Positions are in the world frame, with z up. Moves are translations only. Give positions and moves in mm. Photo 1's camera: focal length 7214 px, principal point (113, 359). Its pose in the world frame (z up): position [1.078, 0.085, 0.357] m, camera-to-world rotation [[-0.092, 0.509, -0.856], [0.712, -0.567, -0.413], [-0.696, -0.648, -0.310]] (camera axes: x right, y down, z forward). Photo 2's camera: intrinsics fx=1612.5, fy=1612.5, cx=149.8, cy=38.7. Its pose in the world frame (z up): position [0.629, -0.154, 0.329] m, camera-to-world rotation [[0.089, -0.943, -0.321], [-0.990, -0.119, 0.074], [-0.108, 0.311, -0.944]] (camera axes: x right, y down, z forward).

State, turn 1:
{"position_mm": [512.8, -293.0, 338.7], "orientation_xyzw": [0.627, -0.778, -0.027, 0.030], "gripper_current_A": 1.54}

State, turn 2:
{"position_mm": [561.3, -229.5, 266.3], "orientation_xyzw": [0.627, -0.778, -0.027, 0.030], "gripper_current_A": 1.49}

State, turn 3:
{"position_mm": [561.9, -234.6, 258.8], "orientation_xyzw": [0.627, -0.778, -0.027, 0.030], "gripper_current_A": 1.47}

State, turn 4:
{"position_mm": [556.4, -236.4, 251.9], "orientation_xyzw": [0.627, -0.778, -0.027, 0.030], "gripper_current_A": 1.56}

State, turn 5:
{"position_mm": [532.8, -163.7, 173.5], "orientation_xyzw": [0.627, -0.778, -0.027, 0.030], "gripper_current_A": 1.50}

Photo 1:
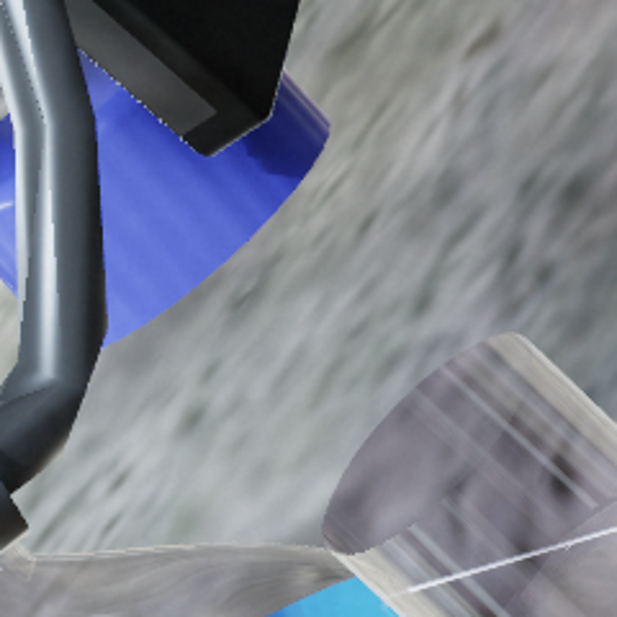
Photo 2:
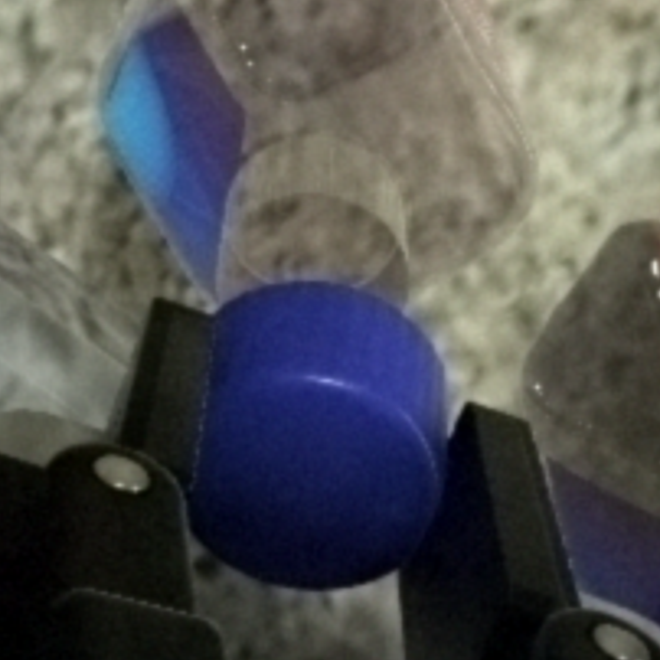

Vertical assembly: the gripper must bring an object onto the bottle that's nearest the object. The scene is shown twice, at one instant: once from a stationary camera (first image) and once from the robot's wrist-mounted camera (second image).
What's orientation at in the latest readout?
[0.627, -0.778, -0.027, 0.030]
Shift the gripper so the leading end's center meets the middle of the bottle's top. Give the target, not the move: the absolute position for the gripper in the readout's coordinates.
[532.4, -163.1, 144.4]
